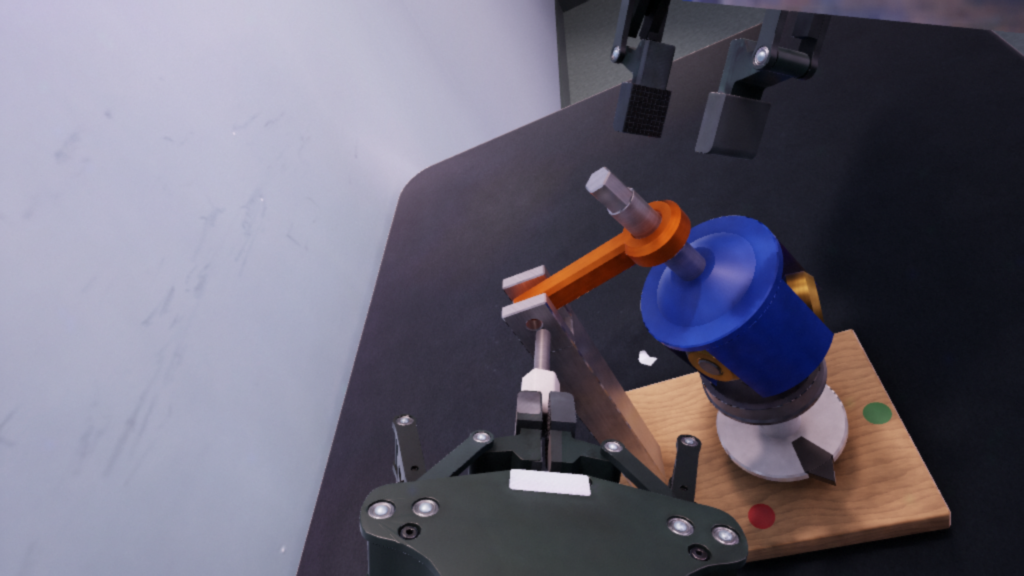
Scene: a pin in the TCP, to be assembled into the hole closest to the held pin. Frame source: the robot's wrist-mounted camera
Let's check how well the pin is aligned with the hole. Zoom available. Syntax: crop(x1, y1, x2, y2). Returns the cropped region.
crop(490, 290, 600, 400)
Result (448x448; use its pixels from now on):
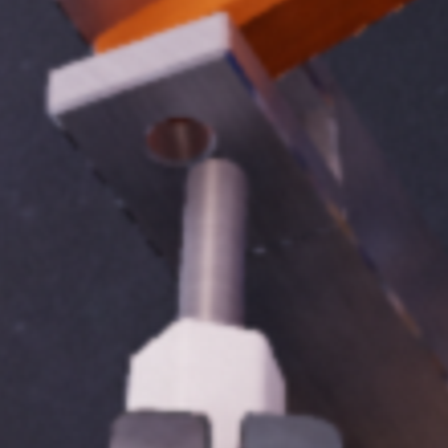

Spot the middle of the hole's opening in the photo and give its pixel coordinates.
(179, 141)

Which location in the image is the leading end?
(217, 177)

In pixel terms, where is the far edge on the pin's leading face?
(217, 200)

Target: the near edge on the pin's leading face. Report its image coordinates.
(216, 153)

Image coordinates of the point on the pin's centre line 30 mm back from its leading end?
(207, 384)

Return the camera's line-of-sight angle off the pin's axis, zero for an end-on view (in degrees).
39 deg

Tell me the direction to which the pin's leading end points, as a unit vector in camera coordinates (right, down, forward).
[0.07, -0.56, 0.82]

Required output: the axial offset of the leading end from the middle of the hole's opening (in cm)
0.3 cm

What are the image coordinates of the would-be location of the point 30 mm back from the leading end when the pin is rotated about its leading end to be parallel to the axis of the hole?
(227, 425)

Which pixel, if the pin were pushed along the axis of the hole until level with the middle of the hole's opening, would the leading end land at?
(216, 153)

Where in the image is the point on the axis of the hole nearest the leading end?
(179, 165)

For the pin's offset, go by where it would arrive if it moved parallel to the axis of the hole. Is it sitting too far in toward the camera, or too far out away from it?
Too far out away from it

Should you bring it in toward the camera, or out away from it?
In toward the camera

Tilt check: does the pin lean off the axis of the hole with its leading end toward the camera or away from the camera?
away

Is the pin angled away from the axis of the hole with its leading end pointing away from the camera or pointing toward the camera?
away

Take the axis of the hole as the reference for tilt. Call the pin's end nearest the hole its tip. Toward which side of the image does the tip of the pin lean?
Right

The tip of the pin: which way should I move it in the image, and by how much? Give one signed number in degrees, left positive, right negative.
3°

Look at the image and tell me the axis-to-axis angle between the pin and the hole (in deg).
11 deg
